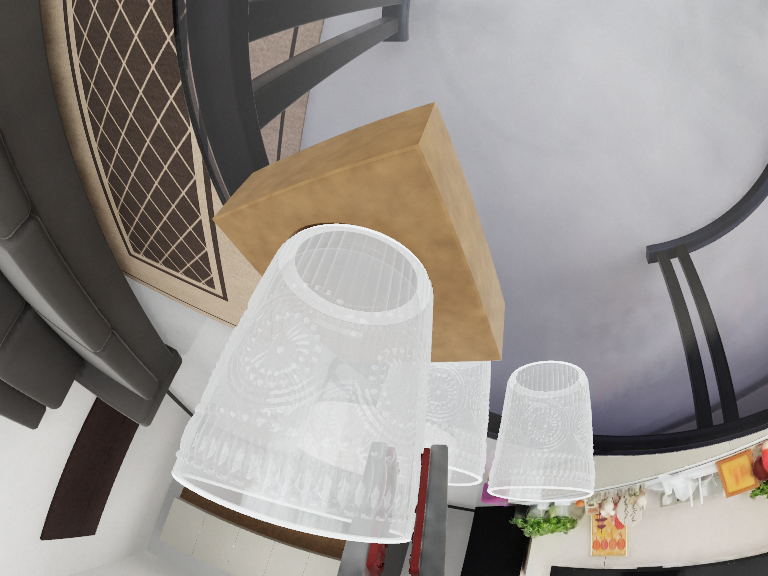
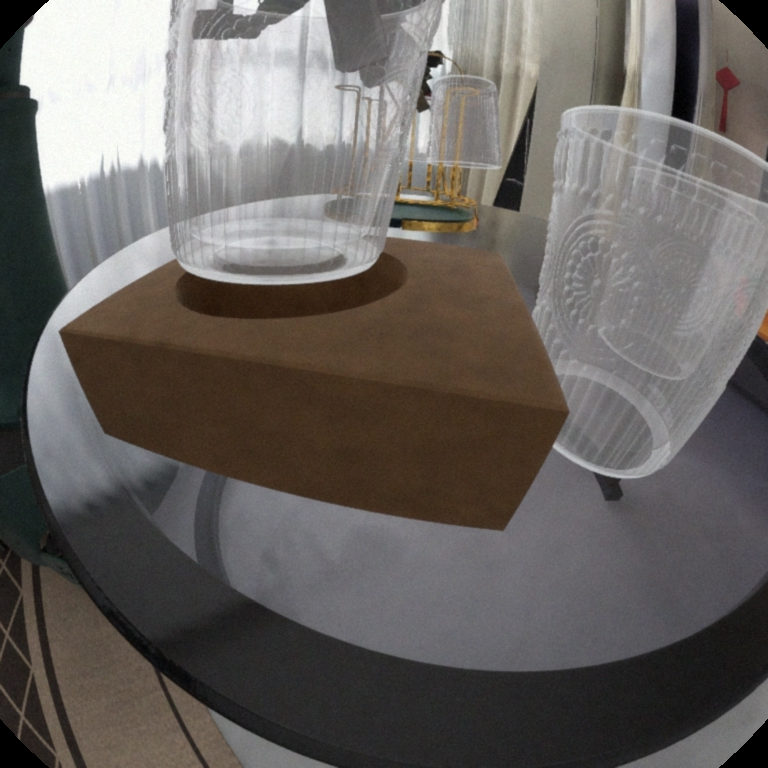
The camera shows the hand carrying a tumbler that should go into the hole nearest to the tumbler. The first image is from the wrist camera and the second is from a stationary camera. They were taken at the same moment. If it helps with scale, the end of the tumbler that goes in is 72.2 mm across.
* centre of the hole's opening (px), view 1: (353, 284)
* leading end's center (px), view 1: (354, 276)
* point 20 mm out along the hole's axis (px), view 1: (339, 320)
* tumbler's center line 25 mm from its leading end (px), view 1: (340, 326)
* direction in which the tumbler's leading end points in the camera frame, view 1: [0.18, -0.79, 0.58]
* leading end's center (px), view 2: (277, 255)
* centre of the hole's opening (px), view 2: (290, 267)
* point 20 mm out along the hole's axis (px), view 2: (288, 204)
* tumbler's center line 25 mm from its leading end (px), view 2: (281, 179)
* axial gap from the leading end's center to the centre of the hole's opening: 2.1 mm
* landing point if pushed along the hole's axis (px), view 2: (277, 261)
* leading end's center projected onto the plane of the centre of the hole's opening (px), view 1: (356, 272)
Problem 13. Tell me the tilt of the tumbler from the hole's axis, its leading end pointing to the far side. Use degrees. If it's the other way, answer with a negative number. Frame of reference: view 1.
-1
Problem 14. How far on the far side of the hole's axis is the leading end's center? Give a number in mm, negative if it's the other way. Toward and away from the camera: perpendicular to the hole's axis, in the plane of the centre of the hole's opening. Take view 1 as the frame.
-8.9
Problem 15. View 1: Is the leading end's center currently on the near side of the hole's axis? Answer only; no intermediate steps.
yes
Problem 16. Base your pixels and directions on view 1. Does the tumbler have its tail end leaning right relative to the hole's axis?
yes
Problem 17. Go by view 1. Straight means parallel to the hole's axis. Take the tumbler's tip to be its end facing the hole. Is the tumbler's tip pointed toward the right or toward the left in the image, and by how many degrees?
Toward the left, 5°
